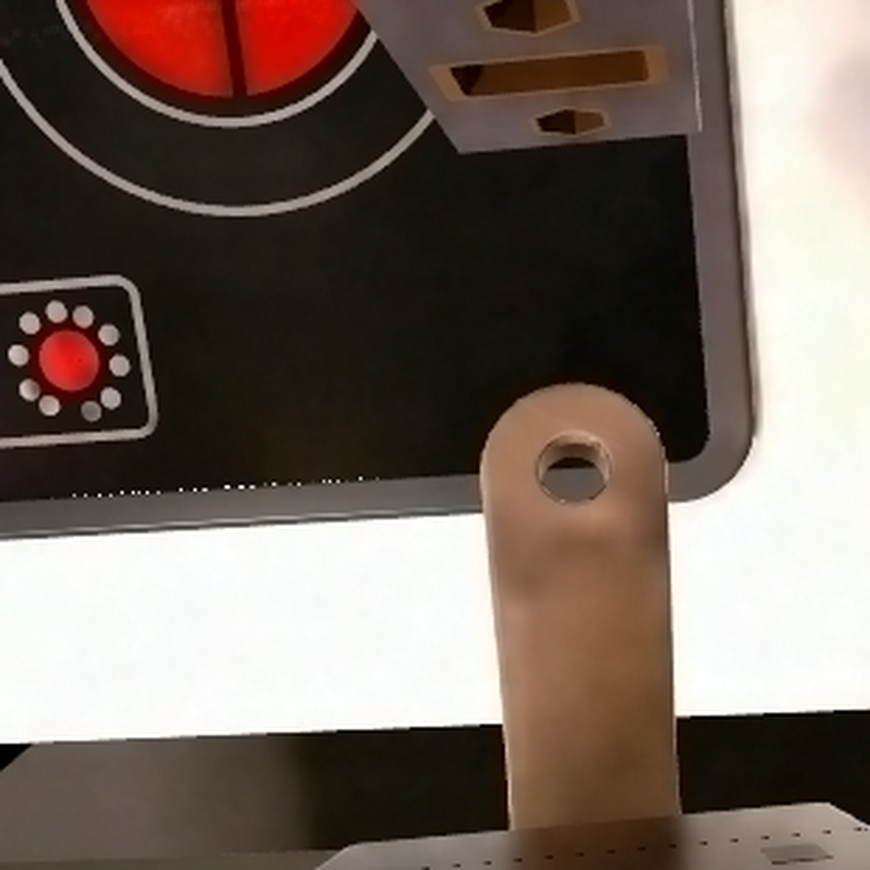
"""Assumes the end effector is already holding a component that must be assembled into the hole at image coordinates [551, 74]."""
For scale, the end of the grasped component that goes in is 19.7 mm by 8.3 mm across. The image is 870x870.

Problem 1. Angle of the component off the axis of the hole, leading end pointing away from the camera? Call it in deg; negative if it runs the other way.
13.9
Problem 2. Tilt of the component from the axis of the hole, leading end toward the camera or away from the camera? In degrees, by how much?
13.9 deg away
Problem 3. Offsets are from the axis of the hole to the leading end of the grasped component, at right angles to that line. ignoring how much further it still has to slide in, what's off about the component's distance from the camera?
it's too far
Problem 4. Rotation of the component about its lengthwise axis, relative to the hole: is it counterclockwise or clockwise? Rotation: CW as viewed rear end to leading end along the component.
Clockwise
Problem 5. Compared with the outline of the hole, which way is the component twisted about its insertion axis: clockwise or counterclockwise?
It's twisted clockwise.
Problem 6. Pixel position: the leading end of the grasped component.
x=568, y=394
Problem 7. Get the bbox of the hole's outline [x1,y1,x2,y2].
[447, 49, 649, 97]
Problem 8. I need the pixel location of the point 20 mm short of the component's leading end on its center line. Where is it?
x=579, y=572
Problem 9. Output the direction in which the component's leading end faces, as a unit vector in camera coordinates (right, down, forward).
[-0.09, -0.91, 0.40]
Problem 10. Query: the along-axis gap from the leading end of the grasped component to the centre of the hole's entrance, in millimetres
32.8
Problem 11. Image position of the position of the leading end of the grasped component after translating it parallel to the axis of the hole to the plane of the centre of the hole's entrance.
x=552, y=113
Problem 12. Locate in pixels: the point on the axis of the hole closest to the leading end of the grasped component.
x=569, y=379
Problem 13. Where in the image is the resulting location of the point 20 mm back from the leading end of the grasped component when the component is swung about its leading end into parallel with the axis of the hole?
x=579, y=577
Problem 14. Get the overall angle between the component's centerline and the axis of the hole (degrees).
13.9
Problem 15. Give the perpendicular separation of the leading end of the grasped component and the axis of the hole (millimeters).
11.9
